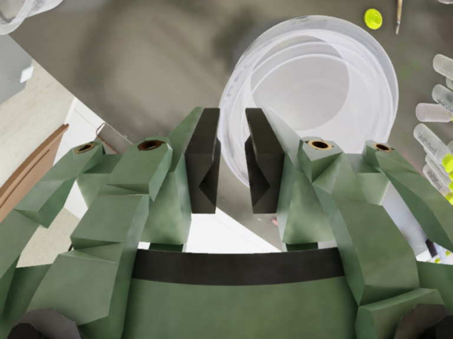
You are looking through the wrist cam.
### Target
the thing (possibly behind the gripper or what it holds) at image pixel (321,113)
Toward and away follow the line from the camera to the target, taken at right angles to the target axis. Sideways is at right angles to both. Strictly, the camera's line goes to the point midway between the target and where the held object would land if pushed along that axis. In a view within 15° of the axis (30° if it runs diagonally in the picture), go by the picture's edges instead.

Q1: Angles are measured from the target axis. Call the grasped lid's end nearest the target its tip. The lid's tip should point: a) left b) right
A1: b
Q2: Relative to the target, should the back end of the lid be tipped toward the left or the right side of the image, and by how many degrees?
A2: Toward the left side, 6 degrees
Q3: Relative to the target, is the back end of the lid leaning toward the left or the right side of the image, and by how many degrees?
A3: Toward the right side, 6 degrees
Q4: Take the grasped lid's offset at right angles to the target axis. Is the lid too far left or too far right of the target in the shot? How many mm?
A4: Left, 8 mm
